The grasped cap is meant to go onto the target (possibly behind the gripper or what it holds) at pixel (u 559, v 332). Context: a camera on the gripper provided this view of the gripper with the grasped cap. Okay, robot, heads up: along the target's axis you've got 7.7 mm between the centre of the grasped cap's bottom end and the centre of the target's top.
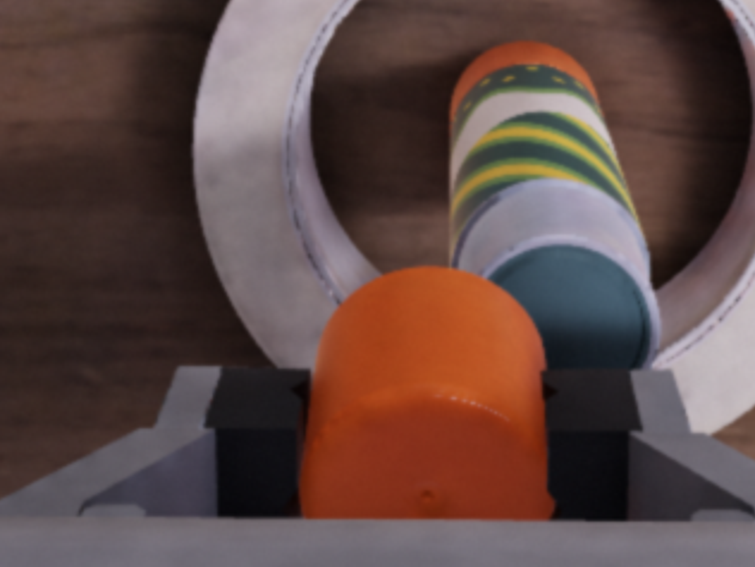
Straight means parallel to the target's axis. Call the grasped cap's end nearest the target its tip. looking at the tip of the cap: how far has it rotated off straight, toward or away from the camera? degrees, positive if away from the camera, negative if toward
-8.3°
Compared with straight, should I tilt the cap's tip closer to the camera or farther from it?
Farther from the camera.
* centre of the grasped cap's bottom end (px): (430, 367)
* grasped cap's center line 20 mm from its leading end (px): (428, 474)
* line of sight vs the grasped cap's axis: 32.7 degrees
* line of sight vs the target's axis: 23.4 degrees
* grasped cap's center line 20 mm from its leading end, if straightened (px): (428, 449)
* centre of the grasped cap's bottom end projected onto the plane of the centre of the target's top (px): (431, 340)
